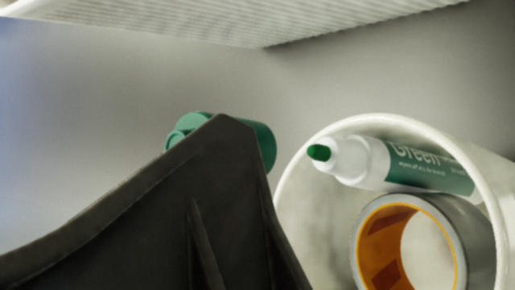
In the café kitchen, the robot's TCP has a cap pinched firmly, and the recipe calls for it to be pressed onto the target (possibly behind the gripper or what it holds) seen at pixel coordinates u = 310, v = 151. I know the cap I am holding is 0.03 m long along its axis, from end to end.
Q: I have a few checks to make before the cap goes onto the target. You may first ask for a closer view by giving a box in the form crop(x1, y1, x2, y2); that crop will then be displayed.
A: crop(210, 70, 350, 210)
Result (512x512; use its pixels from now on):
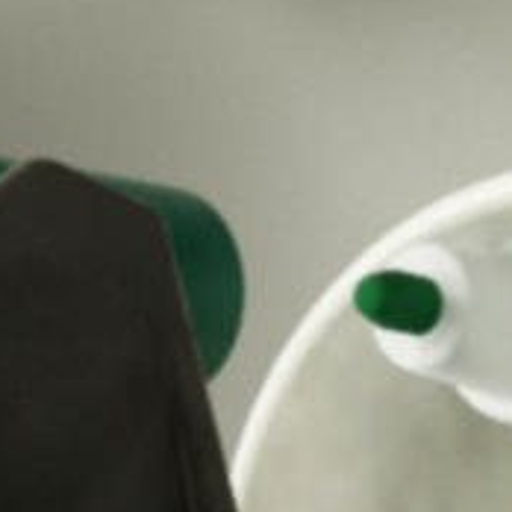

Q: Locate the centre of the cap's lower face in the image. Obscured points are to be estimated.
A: [165, 294]

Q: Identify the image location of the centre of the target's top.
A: [366, 296]

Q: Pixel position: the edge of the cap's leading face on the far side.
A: [87, 289]

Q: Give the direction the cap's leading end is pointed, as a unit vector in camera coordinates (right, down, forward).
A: [0.66, 0.04, 0.75]

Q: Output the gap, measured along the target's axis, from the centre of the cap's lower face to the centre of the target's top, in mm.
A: 18

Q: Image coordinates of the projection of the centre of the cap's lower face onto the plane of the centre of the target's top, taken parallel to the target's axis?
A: [307, 303]

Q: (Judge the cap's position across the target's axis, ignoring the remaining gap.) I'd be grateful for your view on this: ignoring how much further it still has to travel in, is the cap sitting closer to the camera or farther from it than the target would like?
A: farther

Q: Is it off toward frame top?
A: No

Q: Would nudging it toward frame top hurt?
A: No

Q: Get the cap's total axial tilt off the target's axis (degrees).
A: 1.2
